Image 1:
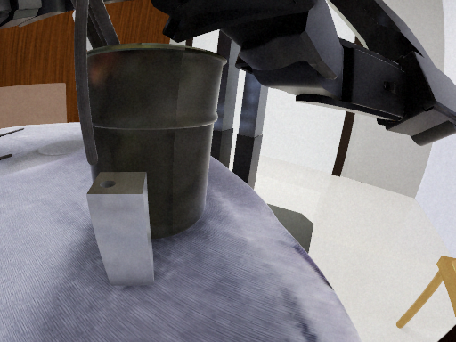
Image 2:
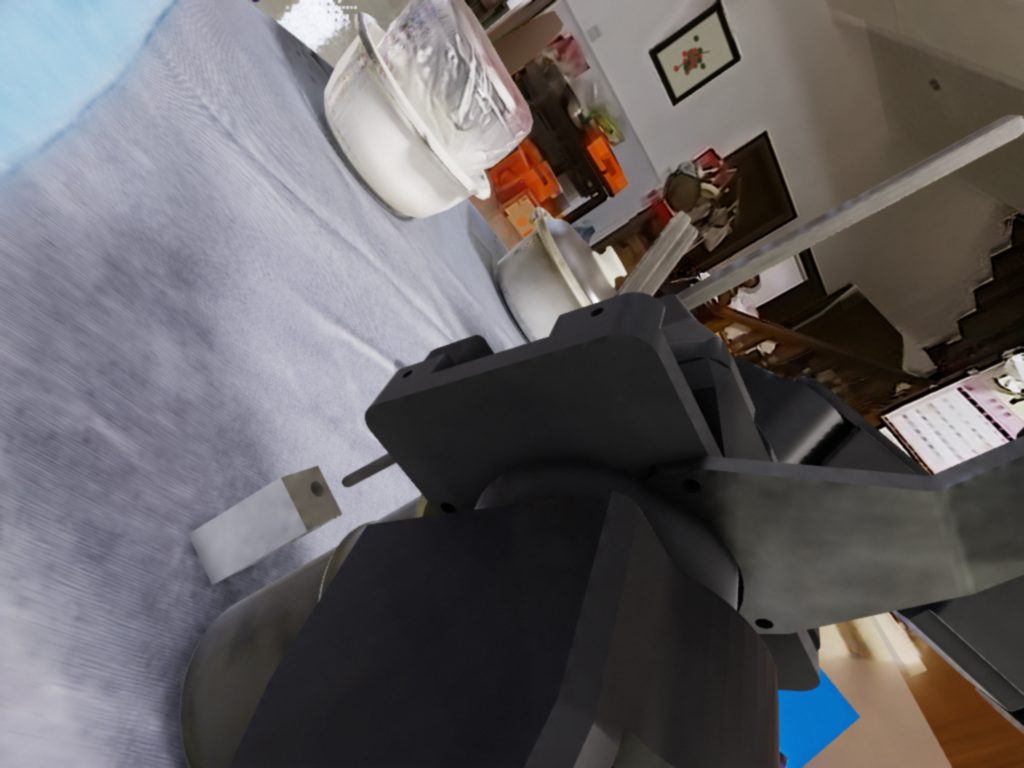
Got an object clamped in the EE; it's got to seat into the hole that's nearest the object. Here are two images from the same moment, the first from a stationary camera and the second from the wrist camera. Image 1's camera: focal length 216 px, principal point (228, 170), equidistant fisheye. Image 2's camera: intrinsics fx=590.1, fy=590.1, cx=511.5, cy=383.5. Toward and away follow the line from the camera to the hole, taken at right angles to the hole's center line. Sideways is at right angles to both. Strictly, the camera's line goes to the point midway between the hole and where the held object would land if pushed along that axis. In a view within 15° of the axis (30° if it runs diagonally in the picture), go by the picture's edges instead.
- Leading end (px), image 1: (93, 163)
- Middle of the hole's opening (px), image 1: (107, 183)
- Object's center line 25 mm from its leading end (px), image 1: (83, 98)
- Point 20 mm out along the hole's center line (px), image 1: (103, 132)
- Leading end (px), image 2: (344, 483)
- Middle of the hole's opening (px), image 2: (317, 489)
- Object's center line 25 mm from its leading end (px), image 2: (399, 454)
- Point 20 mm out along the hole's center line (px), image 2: (357, 465)
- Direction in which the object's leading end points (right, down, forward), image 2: [-0.87, 0.47, 0.18]
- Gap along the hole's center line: 7.3 mm
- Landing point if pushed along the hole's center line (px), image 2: (330, 491)
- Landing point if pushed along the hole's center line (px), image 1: (95, 181)
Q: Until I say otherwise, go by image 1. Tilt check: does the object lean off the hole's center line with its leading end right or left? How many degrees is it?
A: 7° right
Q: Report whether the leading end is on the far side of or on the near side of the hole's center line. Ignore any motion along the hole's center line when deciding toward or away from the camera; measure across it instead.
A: Far side
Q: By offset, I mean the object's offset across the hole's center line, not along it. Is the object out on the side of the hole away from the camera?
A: Yes
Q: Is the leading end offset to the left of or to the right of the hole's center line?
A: Left
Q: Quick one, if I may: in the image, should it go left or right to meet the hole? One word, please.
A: right
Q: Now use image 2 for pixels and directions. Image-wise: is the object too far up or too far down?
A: Too far down
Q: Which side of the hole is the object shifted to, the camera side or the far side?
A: The far side, 5.6 mm.
